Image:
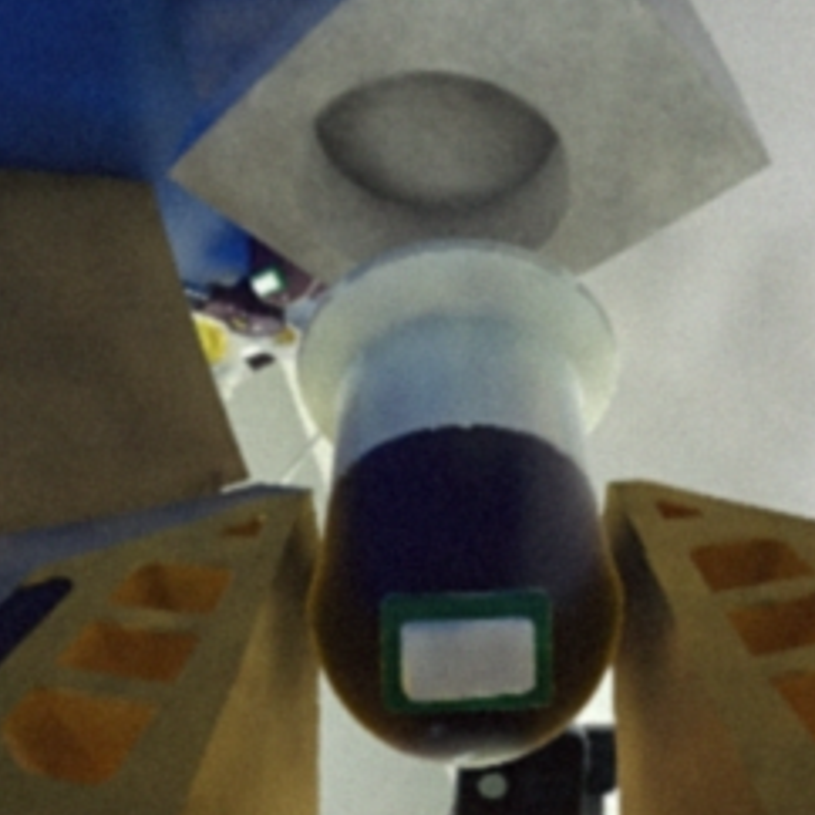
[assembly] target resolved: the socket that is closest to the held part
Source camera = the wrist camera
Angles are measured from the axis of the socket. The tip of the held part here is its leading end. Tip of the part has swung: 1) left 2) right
1

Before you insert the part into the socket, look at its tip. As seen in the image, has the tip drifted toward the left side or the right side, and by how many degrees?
The left side, 2 degrees

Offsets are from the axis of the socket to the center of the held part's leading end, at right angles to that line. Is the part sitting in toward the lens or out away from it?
out

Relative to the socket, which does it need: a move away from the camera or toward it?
toward

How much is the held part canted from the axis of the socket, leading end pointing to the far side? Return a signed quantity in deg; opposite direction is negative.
16

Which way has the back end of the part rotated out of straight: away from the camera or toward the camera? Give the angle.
Toward the camera, 16°

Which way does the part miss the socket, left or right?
right
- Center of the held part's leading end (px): (457, 374)
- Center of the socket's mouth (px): (430, 189)
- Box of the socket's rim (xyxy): [292, 70, 571, 282]
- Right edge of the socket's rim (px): (570, 196)
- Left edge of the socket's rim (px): (292, 182)
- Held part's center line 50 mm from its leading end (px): (467, 673)
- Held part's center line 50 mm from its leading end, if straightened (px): (443, 707)
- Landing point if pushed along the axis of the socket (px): (462, 221)
